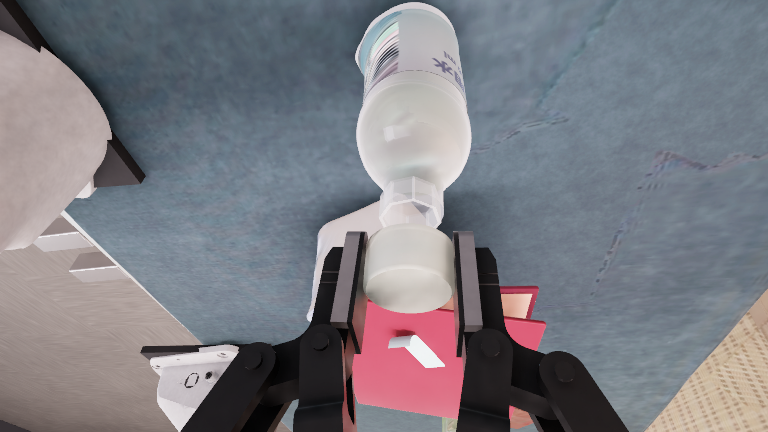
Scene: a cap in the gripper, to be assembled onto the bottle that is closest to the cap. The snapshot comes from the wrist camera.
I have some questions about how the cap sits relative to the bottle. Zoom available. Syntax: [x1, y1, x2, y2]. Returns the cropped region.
[320, 90, 530, 300]
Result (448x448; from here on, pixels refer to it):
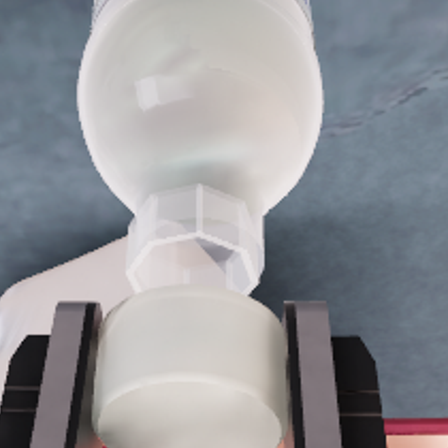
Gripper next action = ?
Shift the cap 12.3 mm away from the camera. Then guide it straight on.
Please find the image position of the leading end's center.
(191, 344)
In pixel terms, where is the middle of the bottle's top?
(192, 278)
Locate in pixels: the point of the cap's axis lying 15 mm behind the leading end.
(189, 421)
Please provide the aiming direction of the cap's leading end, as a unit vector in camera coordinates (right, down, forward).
[0.06, -0.76, 0.65]
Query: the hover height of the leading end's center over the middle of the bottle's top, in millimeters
25.8 mm
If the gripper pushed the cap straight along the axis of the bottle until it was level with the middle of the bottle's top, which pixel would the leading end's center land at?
(192, 234)
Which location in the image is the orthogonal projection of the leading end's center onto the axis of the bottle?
(190, 386)
